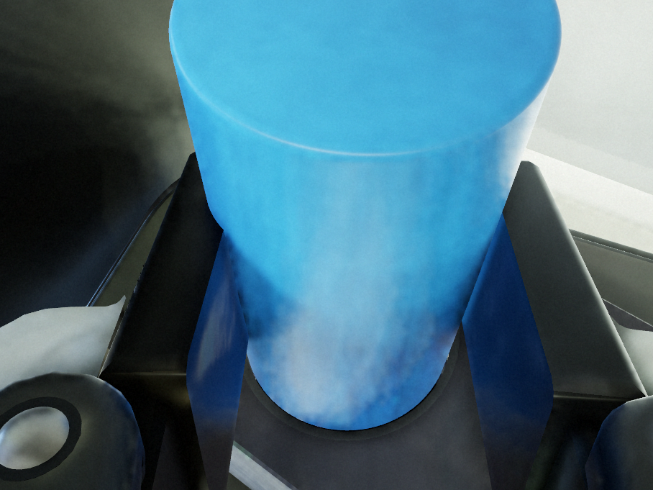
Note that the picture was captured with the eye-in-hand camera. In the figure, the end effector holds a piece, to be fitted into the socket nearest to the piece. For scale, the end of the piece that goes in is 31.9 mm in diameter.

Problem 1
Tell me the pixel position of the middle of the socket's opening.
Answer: (347, 329)
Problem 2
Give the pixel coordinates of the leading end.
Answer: (346, 332)
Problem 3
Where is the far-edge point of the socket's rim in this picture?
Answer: (350, 241)
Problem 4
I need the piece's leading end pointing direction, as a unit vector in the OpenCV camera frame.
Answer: [0.01, 0.53, 0.85]
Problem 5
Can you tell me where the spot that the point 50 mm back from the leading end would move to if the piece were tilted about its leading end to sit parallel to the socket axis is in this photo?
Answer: (353, 107)
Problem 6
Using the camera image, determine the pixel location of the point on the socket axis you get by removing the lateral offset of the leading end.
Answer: (348, 320)
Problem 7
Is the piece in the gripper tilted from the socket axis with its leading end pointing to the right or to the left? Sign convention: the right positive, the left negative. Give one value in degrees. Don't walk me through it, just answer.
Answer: -1
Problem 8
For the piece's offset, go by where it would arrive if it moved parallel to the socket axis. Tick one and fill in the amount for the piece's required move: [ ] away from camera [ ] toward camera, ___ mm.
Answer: Away from camera, 2.0 mm
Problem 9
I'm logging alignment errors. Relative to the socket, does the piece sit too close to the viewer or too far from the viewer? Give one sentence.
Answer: It sits too close to the viewer.
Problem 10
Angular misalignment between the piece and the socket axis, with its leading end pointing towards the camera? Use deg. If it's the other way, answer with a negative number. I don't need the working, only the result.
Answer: 1
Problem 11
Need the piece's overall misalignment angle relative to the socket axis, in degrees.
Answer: 1 degree
